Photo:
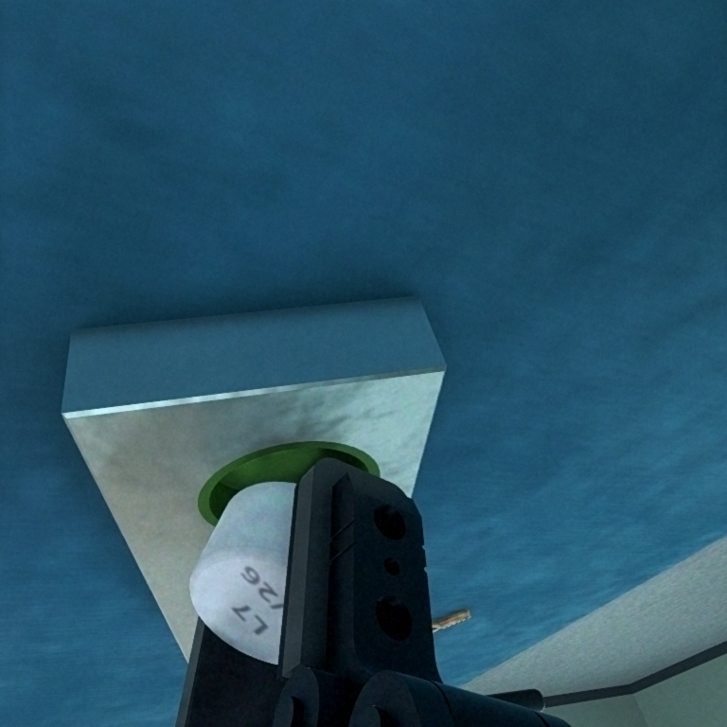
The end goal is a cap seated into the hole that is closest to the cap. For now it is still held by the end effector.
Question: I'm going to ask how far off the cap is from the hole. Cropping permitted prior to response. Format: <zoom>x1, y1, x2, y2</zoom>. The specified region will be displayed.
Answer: <zoom>140, 370, 460, 690</zoom>
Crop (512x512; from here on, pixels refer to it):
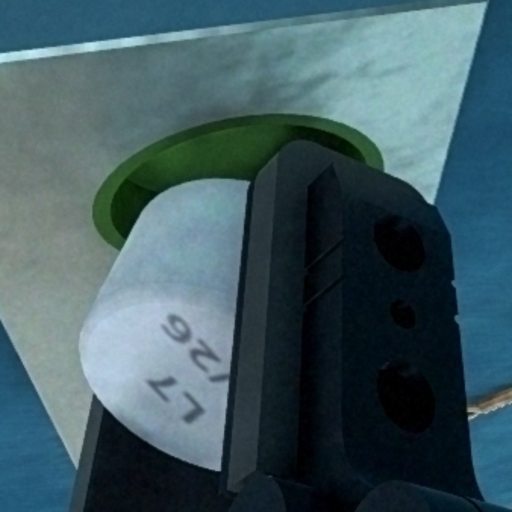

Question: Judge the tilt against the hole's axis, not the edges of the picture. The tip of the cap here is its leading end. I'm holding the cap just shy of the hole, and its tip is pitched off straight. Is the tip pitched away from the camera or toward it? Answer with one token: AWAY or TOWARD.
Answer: AWAY

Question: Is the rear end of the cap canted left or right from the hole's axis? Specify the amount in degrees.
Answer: left, 25.2°

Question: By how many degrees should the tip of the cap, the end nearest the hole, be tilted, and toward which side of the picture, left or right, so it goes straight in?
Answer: 25.2° to the left

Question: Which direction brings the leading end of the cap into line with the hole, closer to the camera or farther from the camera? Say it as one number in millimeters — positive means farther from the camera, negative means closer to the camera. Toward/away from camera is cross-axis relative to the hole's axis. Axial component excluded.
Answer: 0.4

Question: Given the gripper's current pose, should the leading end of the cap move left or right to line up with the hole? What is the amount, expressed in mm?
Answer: right, 0.4 mm
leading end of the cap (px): (252, 273)
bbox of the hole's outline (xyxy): [110, 124, 367, 259]
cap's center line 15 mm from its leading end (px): (210, 373)
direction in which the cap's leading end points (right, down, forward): [0.23, -0.51, 0.83]
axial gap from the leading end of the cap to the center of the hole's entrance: 11.1 mm
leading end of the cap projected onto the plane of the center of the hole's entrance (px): (240, 197)
